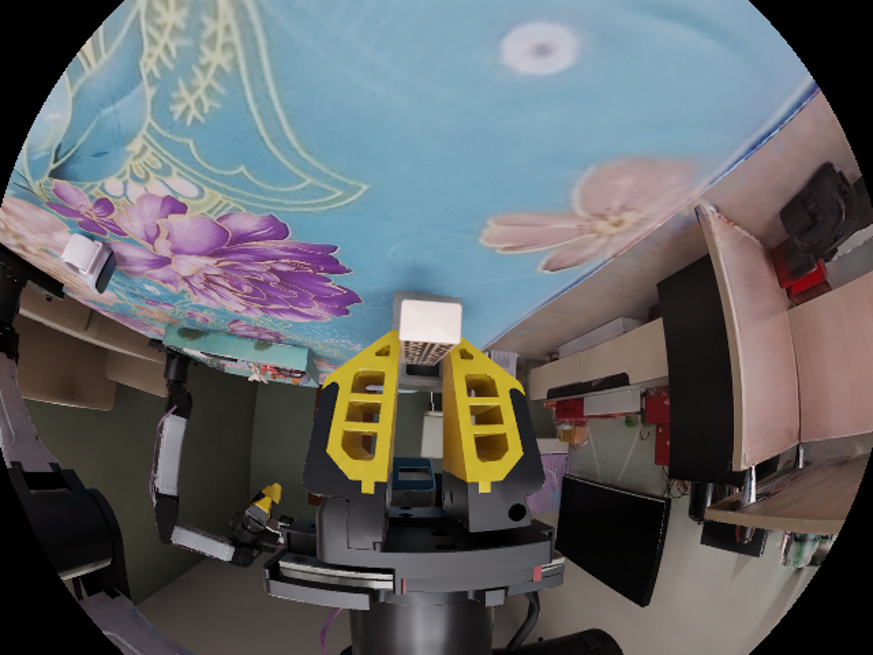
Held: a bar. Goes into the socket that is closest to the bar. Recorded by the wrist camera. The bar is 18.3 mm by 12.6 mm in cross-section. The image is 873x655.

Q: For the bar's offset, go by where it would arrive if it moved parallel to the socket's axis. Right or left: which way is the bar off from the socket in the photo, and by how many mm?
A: Left, 4 mm

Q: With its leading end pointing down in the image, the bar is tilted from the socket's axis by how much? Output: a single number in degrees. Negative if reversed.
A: -5

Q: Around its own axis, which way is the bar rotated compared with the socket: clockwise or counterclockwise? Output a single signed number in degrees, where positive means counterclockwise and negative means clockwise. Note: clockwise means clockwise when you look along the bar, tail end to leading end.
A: 1

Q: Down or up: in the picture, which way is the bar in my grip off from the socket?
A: up

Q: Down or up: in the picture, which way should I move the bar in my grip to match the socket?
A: down
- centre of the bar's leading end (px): (418, 353)
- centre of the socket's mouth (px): (426, 362)
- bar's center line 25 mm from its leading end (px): (421, 346)
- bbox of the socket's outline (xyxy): [405, 346, 446, 377]
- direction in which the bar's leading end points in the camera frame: [-0.10, 0.20, 0.98]
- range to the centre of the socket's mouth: 17.5 cm
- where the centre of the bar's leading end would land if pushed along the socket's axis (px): (418, 355)
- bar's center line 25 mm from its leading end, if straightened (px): (422, 342)
